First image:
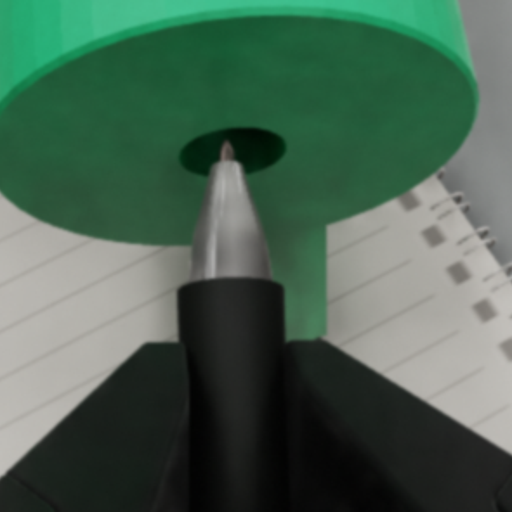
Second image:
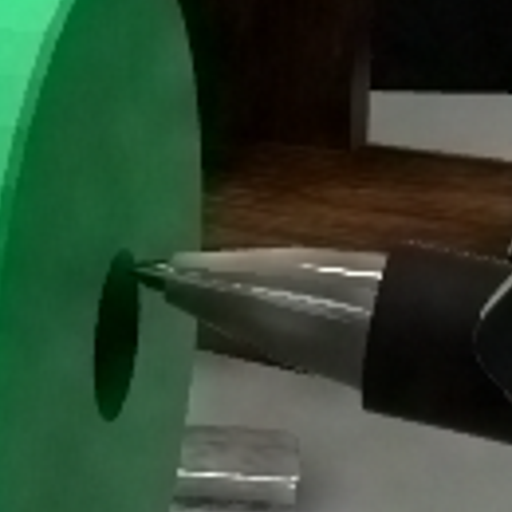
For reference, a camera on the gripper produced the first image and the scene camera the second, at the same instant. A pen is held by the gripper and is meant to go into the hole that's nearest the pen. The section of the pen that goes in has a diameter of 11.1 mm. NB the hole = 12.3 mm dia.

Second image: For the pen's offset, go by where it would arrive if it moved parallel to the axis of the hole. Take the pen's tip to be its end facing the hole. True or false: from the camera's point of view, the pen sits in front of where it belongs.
True

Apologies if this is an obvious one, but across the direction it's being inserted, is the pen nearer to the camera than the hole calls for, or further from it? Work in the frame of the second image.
nearer

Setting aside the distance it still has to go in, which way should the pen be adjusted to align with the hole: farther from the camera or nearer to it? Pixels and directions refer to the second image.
Farther

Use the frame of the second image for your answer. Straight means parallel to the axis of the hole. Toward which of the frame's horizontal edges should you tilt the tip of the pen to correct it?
Toward the bottom edge

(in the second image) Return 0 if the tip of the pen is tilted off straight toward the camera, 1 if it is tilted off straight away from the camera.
1

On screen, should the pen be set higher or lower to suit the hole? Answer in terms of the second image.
lower
